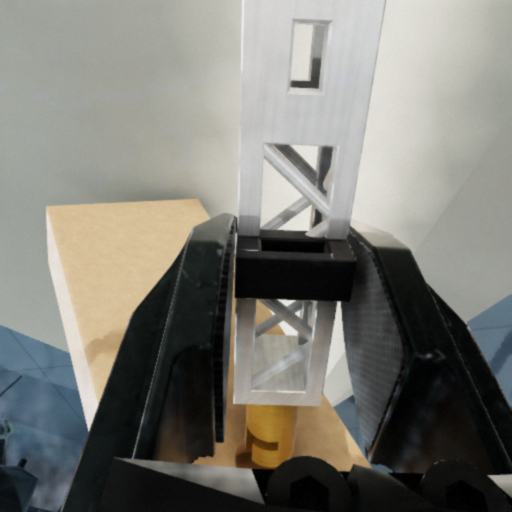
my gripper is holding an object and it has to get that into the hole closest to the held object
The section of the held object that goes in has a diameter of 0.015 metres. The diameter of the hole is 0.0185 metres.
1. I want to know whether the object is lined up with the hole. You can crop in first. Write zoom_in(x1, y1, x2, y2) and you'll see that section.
zoom_in(130, 232, 410, 512)
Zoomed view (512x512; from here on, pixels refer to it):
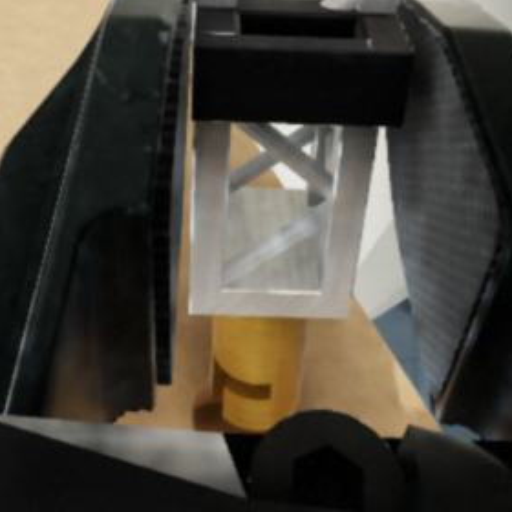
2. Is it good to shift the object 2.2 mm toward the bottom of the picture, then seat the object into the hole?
No. Swing the object's back end 13° to the right and 11° toward the bottom of the picture, pivoting on its leading end. Then make that move, and guide it straight in.
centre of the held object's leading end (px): (254, 392)
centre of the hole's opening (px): (245, 418)
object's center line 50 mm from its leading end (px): (275, 151)
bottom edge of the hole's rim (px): (245, 477)
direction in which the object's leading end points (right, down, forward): [-0.04, 0.88, 0.48]
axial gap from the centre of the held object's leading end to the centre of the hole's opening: 5.0 mm
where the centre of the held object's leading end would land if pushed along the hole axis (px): (246, 406)
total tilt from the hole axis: 17°
